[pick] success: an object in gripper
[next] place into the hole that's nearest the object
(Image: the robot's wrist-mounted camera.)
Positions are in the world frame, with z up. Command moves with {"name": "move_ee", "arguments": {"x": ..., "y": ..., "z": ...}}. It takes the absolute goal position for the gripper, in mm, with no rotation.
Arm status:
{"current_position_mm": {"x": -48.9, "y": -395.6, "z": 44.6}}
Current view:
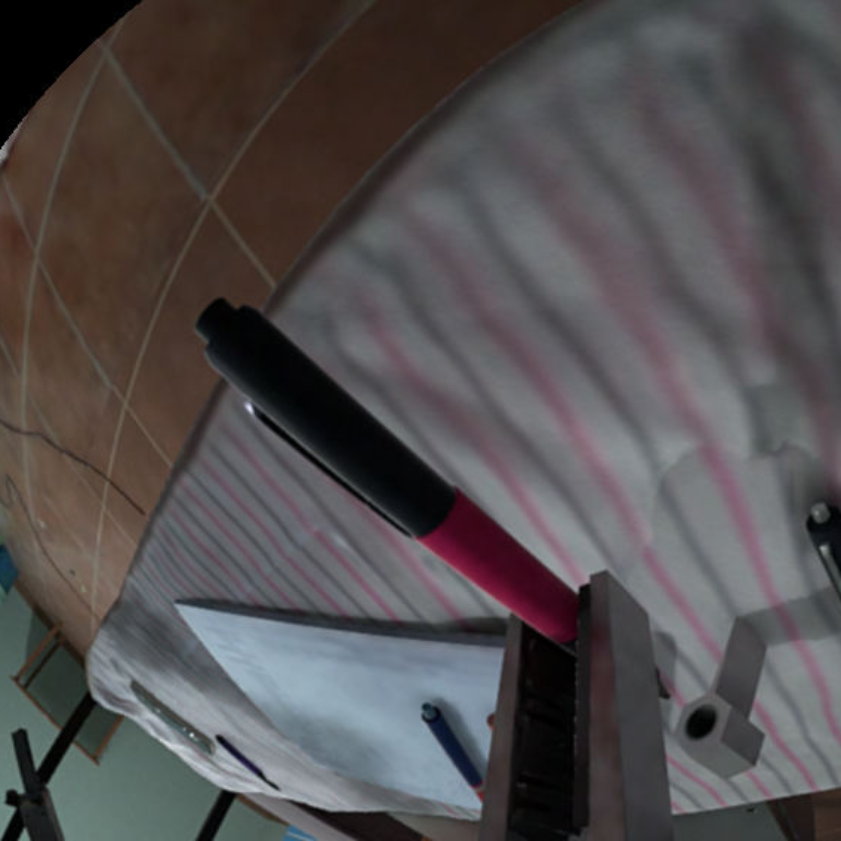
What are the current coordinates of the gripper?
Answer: {"x": -48.9, "y": -395.6, "z": 44.6}
